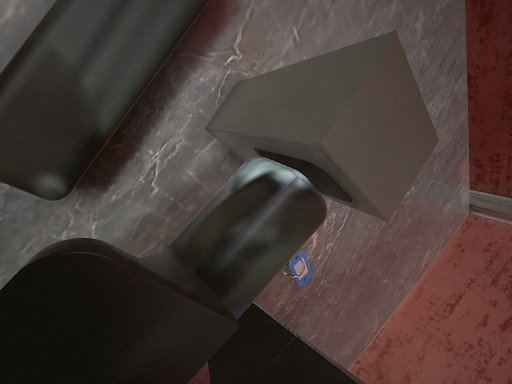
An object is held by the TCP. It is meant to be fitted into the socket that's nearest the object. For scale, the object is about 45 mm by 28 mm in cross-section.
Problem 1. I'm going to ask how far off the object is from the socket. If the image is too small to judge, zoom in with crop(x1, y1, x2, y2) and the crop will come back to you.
crop(150, 90, 400, 340)
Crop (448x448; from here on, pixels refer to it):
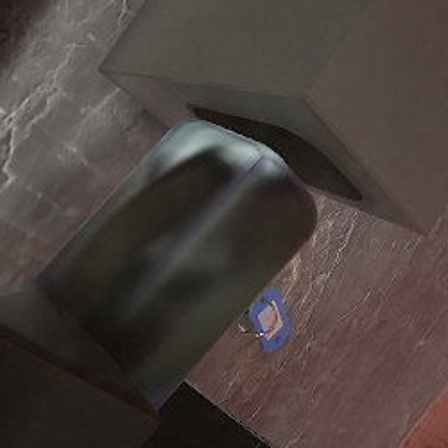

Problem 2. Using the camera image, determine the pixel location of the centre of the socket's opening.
(268, 150)

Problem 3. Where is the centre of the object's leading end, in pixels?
(255, 154)

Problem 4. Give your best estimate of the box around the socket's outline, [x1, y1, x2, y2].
[192, 107, 361, 200]

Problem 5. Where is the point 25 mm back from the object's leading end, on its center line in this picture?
(184, 231)

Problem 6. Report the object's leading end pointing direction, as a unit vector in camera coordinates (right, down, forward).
[0.67, -0.74, 0.03]

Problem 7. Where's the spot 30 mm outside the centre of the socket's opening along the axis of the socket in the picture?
(205, 246)

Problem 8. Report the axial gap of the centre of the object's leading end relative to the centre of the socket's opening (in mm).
4.6

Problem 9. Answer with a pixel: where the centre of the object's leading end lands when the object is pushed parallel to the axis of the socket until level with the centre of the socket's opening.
(265, 138)

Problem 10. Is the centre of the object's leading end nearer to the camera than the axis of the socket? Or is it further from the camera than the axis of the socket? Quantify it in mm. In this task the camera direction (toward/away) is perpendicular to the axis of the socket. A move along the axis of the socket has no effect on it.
9.1 mm nearer

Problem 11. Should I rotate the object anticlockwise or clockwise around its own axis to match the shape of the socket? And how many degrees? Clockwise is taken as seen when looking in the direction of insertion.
4° clockwise

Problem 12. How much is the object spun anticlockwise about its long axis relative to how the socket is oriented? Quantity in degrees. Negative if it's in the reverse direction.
4

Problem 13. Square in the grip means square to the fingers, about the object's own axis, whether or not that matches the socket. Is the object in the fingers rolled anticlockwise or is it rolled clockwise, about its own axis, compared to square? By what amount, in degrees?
2° clockwise

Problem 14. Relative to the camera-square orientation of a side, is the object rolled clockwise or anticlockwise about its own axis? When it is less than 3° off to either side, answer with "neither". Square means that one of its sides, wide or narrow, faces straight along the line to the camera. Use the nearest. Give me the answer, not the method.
Clockwise

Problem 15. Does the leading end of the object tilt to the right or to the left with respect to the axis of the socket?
Right
